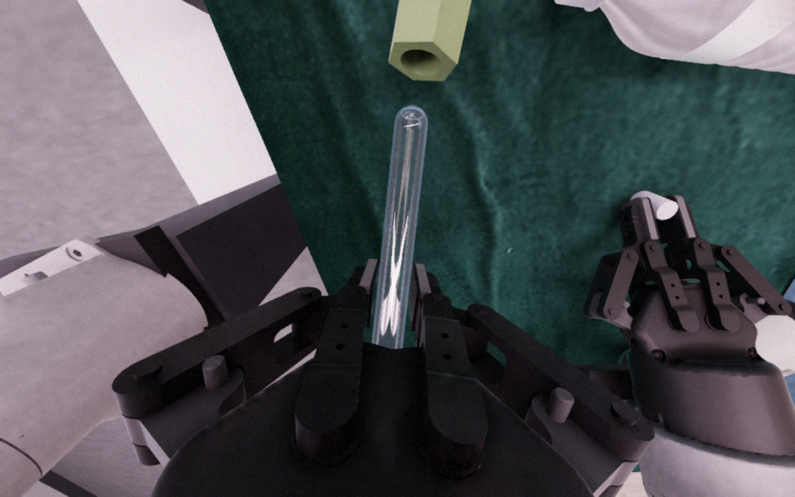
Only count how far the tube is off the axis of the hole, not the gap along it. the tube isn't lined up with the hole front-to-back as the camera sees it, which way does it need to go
forward, toward the camera
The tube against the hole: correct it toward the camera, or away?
toward the camera
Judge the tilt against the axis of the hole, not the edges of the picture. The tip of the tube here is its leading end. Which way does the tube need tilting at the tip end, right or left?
Right
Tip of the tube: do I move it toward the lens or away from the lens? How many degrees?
Toward the lens, 6°
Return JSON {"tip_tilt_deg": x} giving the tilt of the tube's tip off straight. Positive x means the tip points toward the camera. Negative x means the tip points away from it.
{"tip_tilt_deg": -6}
